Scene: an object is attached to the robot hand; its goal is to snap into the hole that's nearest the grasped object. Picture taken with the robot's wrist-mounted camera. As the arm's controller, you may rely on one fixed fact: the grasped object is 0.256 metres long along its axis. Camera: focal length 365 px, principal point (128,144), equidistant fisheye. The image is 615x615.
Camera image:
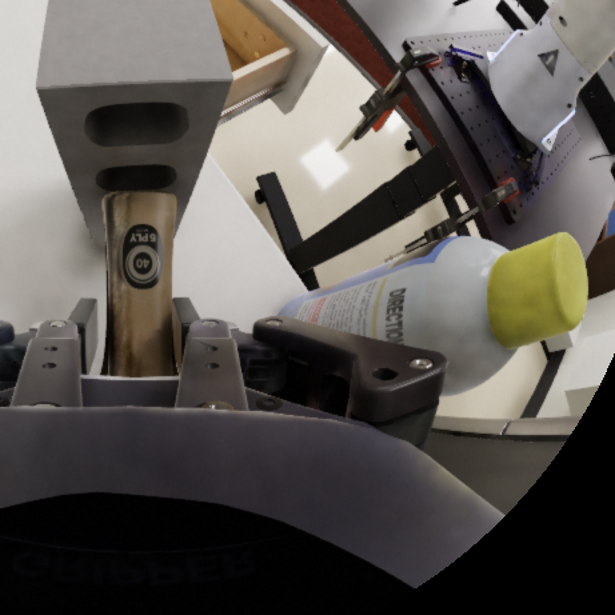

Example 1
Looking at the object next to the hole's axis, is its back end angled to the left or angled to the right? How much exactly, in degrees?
Left, 4.3°
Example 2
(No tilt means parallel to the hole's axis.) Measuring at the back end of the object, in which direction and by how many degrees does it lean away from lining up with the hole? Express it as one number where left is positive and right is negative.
+4.3°
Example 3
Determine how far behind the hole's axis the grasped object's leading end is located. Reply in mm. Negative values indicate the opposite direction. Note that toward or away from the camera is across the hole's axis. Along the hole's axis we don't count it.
+11.1
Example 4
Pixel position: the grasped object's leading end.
(139,199)
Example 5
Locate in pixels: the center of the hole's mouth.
(136,179)
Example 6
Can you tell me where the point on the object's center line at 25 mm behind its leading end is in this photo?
(138,254)
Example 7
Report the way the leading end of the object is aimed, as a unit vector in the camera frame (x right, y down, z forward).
[0.02, -0.87, 0.50]
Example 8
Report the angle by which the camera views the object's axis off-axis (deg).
68.6°
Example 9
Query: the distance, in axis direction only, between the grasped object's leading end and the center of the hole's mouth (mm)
4.8 mm
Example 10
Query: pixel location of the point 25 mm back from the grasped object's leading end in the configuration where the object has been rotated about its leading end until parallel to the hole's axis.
(143,254)
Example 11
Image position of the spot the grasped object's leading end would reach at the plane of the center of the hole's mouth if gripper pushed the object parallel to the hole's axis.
(138,189)
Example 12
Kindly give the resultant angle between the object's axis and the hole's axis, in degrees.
4.3°
